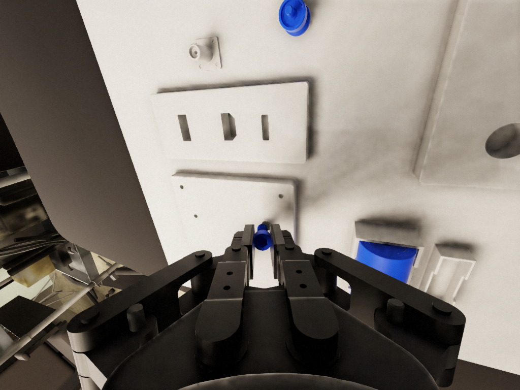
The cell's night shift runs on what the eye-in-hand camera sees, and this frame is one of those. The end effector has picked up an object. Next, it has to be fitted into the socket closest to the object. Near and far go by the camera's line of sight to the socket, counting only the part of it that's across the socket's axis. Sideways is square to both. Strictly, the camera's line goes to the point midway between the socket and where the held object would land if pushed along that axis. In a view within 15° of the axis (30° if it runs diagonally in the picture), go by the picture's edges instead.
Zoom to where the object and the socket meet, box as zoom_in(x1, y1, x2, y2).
zoom_in(220, 180, 320, 280)
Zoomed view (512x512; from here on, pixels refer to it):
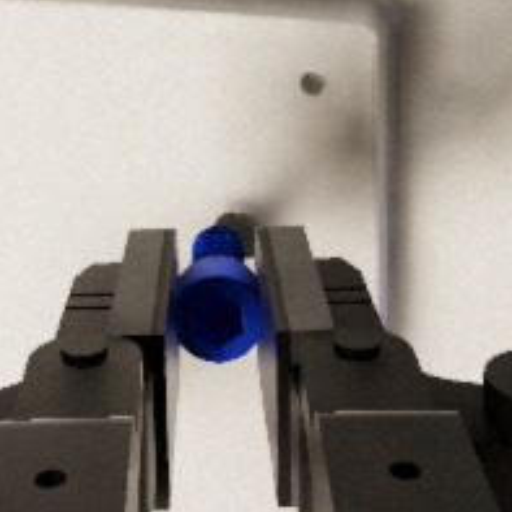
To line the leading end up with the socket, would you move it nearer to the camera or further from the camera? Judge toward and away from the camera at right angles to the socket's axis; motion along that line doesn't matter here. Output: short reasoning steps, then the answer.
Leading end at (217, 248), socket at (238, 235)
Gap along the axis ≈ 4.1 mm
Pushed straight in, it lands at (225, 233)
Its miss has a component of 4.7 px further from the camera
Scale that way ≈ 4.75 px/mm
Offset = 4.7 / 4.75 = 1.0 mm
=> nearer
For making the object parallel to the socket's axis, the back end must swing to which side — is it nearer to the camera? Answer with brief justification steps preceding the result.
Leading end at (217, 248)
20 mm back along its center line: (217, 297)
If it were straight, that would be at (174, 327)
The difference has a component of 38.7 px nearer to the camera
At about 5.09 px/mm, that's 38.7 / 5.09 = 7.6 mm
Its back end leans asin(7.6 / 20) = 22° that way, so its leading end points further from the camera
=> no
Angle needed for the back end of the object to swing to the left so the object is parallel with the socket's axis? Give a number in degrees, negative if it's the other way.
10
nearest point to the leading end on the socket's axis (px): (231, 250)
